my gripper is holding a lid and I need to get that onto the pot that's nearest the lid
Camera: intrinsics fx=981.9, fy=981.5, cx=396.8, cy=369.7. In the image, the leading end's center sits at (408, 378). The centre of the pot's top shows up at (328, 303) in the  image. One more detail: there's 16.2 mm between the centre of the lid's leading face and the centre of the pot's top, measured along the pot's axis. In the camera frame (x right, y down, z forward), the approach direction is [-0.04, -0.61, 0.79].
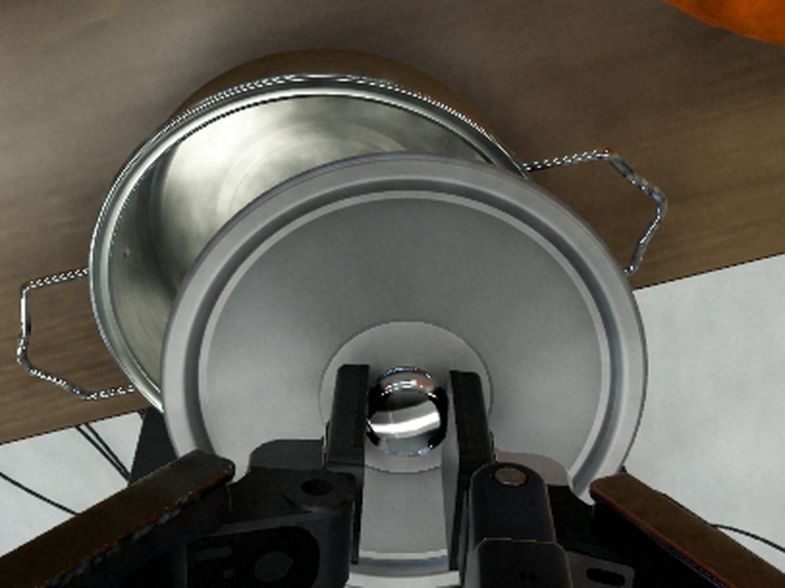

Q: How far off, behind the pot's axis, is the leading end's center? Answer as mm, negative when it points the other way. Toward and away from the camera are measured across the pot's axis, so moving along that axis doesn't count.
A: 7.9
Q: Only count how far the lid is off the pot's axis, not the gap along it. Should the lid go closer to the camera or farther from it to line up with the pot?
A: Closer
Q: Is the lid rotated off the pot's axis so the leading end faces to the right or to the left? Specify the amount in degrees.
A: 0°
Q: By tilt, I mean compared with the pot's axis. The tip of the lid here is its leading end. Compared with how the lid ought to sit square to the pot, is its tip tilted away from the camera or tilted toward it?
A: Away from the camera
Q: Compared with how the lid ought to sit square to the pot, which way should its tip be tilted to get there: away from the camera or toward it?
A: Toward it
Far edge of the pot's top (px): (336, 474)
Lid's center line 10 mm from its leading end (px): (410, 400)
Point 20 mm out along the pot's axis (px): (326, 360)
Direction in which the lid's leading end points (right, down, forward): [-0.03, -0.42, 0.91]
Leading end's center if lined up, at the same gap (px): (326, 348)
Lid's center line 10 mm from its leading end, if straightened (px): (410, 409)
